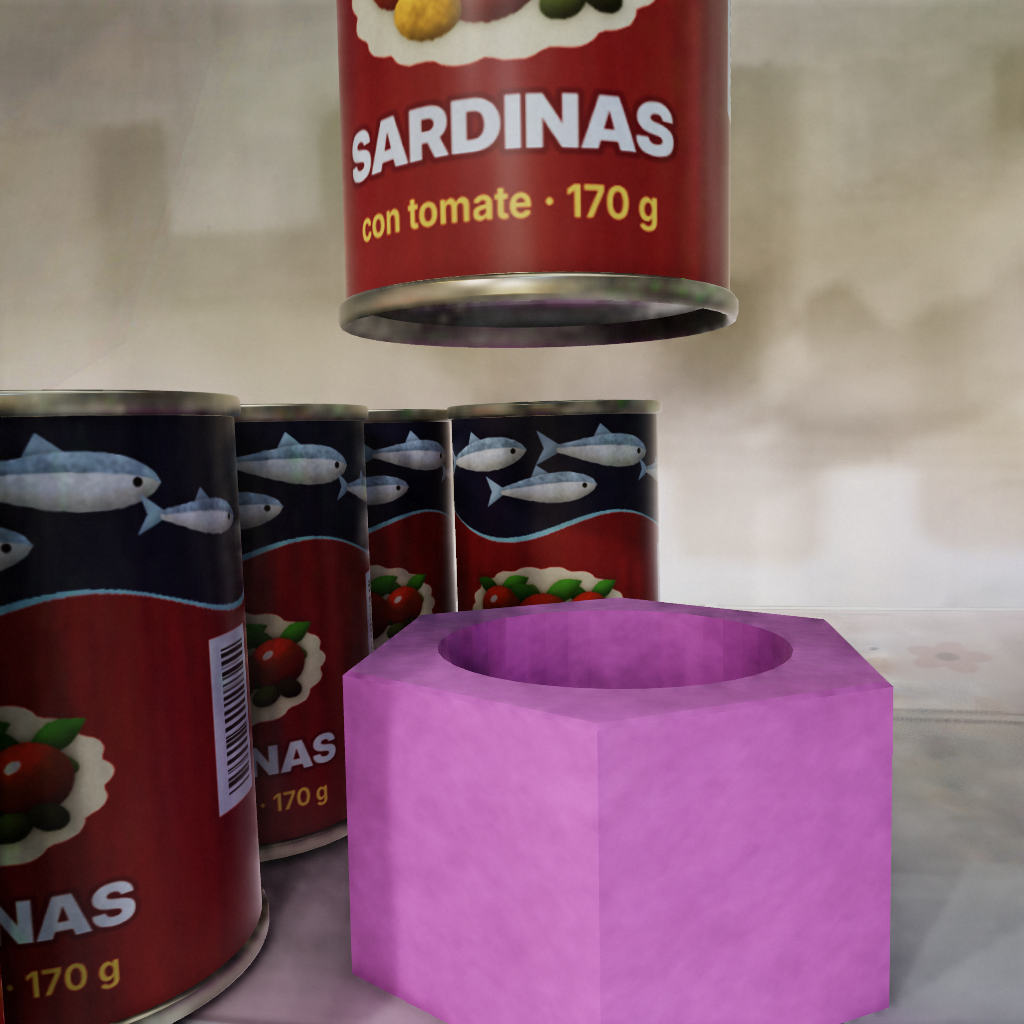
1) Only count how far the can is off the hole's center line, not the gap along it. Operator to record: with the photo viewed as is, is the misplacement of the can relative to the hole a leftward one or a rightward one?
Leftward
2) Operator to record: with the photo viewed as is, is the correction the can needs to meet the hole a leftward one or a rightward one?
Rightward
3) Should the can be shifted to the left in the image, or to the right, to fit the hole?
It should be shifted to the right.
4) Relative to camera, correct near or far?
Far
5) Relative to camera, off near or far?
Near
